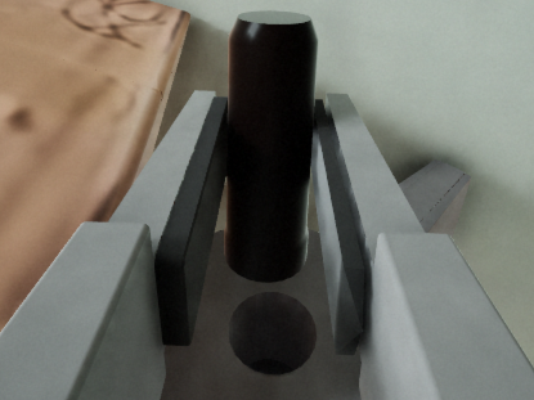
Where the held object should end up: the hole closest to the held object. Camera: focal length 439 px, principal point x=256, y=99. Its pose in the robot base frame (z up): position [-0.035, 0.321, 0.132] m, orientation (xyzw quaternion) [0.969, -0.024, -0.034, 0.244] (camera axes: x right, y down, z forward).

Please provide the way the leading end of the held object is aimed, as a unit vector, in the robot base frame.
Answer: [-0.08, -0.99, 0.13]
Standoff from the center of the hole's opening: 24 mm
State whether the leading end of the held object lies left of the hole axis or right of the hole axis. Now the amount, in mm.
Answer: 2 mm left
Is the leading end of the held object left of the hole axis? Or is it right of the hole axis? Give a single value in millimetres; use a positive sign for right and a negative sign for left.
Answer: -2
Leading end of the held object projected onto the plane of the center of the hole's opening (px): x=262, y=328
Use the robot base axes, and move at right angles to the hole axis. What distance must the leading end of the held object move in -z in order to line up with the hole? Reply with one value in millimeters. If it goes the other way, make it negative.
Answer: 0
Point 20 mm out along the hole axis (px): x=275, y=268
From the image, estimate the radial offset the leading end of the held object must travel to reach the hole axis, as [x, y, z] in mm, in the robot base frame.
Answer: [2.2, -0.2, 0.1]
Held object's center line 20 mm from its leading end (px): x=268, y=163
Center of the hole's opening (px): x=272, y=329
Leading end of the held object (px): x=265, y=252
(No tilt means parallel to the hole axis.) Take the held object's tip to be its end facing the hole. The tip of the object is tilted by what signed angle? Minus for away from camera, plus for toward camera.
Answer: +8°
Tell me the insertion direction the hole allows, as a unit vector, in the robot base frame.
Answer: [-0.08, -1.00, 0.00]
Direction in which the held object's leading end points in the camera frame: [-0.02, 0.93, 0.36]
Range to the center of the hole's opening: 11.2 cm
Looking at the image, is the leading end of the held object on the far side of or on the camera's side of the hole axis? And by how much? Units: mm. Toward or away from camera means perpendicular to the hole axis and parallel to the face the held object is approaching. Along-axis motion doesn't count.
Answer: 0 mm
